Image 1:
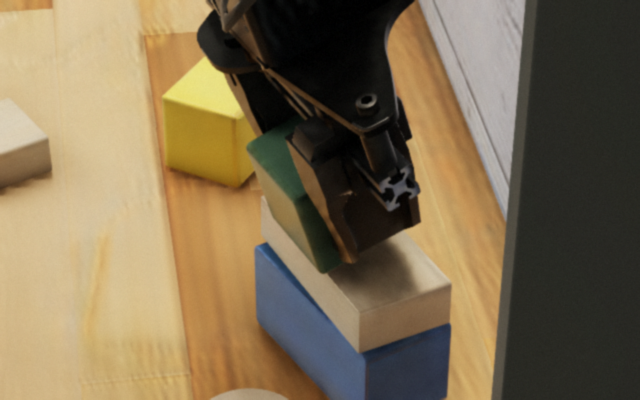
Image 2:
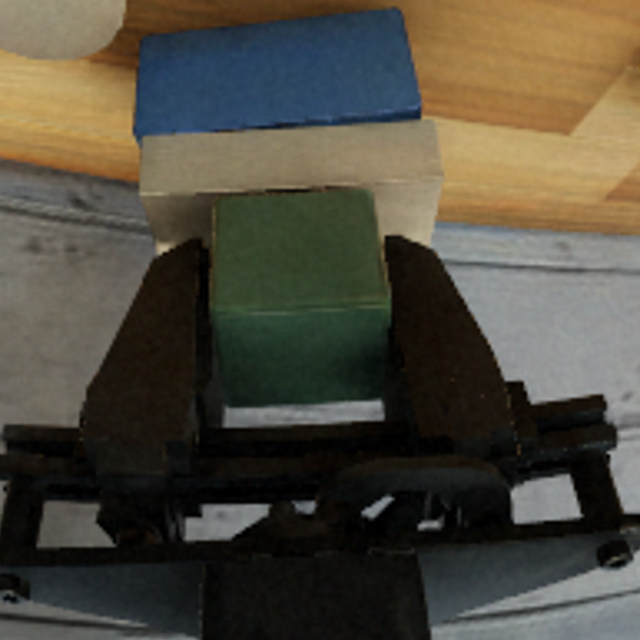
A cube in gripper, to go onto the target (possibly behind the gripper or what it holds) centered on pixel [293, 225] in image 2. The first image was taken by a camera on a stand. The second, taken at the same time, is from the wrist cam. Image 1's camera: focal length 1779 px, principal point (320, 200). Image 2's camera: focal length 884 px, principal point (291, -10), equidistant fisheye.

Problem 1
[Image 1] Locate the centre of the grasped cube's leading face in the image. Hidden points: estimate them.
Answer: (341, 221)
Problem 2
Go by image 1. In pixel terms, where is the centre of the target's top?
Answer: (353, 237)
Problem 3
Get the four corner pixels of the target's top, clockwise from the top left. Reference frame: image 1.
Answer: (259, 195), (347, 168), (453, 282), (359, 313)
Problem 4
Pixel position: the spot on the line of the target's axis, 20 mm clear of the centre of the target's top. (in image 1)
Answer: (354, 179)
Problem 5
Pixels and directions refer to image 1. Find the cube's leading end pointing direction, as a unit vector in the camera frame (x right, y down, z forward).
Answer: [0.26, 0.68, 0.68]
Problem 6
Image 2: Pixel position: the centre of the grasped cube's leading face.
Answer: (296, 244)
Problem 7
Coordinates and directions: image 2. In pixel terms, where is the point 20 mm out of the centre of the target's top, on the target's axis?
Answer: (299, 312)
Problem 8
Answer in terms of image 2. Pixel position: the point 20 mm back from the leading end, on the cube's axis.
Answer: (300, 318)
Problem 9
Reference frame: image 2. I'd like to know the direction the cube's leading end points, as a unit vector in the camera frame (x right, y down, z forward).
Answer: [-0.04, -0.45, 0.89]
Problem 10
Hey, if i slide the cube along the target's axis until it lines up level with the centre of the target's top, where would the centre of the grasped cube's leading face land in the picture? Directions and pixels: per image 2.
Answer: (294, 216)
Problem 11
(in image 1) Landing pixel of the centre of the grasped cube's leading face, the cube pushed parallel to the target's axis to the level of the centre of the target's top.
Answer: (341, 240)
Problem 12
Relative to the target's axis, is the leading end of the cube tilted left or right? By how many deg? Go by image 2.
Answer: 0°
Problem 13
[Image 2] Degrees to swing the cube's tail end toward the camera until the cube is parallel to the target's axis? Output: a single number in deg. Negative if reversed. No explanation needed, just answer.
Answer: -18
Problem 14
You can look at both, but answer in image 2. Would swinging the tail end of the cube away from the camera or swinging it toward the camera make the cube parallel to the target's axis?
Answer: away
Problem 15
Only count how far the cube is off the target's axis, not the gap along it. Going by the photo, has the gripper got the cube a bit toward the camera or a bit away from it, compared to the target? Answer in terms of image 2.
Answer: A bit toward the camera, 3.8 mm.
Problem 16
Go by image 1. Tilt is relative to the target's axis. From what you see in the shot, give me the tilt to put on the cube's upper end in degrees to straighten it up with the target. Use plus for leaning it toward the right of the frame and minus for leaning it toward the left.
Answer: 15°
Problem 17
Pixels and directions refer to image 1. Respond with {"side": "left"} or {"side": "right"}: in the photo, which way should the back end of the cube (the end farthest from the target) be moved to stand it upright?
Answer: {"side": "right"}
